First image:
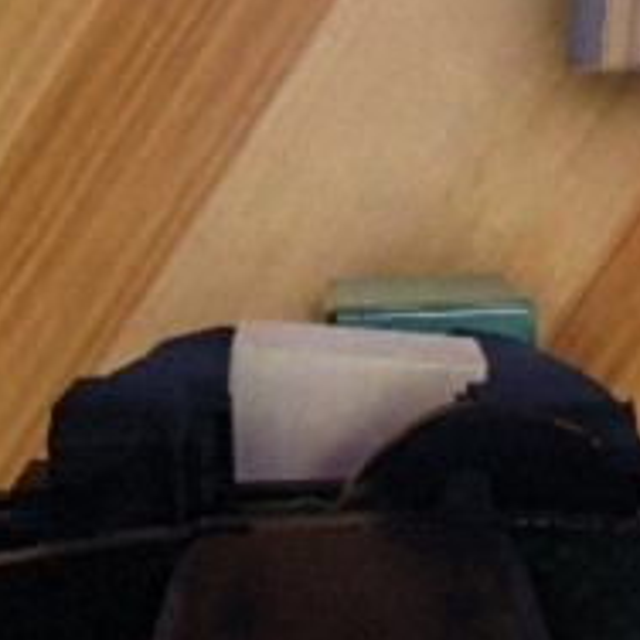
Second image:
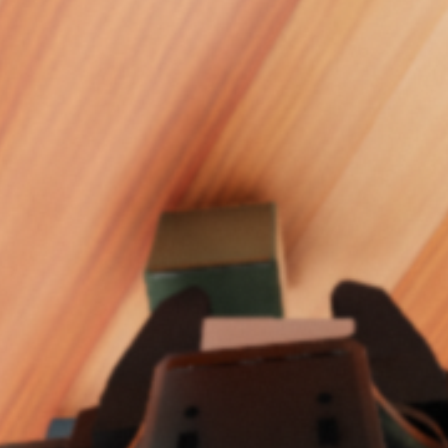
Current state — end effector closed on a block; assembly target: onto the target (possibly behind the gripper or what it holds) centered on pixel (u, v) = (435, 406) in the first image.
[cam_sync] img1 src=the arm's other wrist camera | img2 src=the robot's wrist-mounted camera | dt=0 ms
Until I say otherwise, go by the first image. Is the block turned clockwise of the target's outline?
Yes.
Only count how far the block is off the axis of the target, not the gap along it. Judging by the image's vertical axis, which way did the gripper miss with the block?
Up
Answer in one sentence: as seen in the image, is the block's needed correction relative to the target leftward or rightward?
Its needed correction is rightward.
